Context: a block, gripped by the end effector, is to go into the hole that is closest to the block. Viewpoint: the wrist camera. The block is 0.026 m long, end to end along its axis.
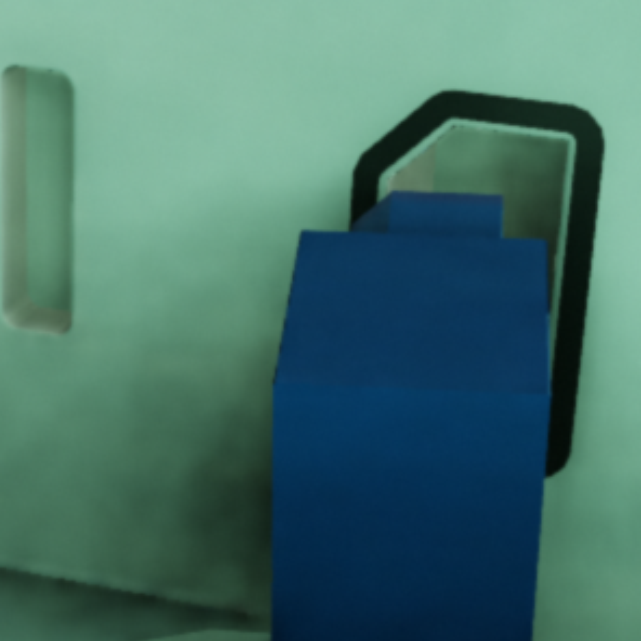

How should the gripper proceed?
Swing the block's back end 12.5 deg left and 6.1 deg up in the image, pivoting on its leading end. Then push it straight in.
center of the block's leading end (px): (422, 331)
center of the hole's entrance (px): (465, 286)
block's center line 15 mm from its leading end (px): (411, 468)
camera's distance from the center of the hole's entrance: 14.0 cm
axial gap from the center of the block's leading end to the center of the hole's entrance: 8.5 mm
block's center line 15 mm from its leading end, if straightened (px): (347, 434)
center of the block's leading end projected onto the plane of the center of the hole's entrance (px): (458, 282)
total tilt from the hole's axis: 14.0 deg
